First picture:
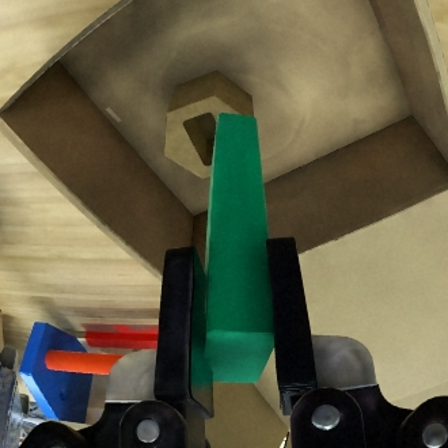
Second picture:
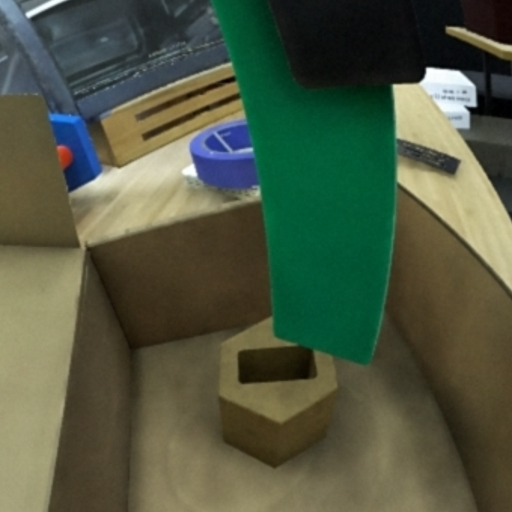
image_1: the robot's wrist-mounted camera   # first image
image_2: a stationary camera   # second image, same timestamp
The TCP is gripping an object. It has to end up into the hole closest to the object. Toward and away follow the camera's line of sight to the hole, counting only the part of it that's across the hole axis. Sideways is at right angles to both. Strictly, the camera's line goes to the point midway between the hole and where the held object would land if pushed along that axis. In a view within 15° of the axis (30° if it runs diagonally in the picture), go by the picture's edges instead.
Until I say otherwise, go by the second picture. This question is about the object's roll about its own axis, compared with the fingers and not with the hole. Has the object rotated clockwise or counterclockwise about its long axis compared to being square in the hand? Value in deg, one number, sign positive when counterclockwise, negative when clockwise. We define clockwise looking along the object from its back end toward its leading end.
-15
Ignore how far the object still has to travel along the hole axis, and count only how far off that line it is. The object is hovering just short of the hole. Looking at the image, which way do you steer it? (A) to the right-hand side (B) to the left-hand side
B
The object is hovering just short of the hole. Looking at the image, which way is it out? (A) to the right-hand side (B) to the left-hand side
A
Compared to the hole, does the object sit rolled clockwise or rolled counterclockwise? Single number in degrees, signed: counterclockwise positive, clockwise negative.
-28
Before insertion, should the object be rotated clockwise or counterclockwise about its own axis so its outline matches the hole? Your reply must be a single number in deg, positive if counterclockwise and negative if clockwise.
28
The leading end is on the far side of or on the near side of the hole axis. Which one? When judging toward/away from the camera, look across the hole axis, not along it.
near side
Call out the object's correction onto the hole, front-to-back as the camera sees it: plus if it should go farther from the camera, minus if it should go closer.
+15.7 mm
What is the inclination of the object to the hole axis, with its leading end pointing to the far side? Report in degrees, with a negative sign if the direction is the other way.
0
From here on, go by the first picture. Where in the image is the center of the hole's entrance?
[207, 140]
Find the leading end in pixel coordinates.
[232, 145]
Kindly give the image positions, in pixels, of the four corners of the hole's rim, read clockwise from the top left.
[181, 121], [211, 111], [232, 158], [204, 167]
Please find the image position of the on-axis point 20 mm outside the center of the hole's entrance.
[205, 163]
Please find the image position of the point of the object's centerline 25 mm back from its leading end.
[232, 184]
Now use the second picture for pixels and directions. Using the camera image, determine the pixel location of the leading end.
[327, 332]
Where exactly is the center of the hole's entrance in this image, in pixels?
[276, 363]
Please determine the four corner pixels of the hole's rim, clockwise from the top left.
[237, 350], [312, 344], [318, 378], [237, 384]
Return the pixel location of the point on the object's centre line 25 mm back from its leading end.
[331, 253]
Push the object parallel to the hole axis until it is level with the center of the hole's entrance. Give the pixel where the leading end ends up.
[316, 403]
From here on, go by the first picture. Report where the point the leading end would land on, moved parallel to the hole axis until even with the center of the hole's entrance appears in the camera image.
[232, 107]
